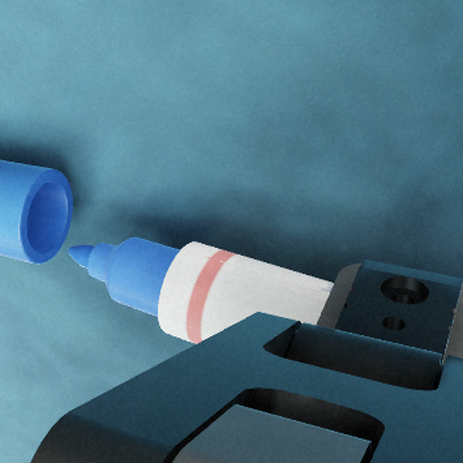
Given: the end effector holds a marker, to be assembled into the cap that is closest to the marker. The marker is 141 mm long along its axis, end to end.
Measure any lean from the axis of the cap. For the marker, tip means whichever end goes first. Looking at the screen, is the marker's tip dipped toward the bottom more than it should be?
No
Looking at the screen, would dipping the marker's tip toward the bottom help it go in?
Yes
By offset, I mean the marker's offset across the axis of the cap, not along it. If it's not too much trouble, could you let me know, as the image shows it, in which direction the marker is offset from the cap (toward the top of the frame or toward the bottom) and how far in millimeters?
Toward the bottom of the frame, 5.5 mm
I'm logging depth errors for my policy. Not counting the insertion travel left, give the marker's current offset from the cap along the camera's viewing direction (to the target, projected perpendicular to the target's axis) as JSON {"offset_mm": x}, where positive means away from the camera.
{"offset_mm": 6.8}
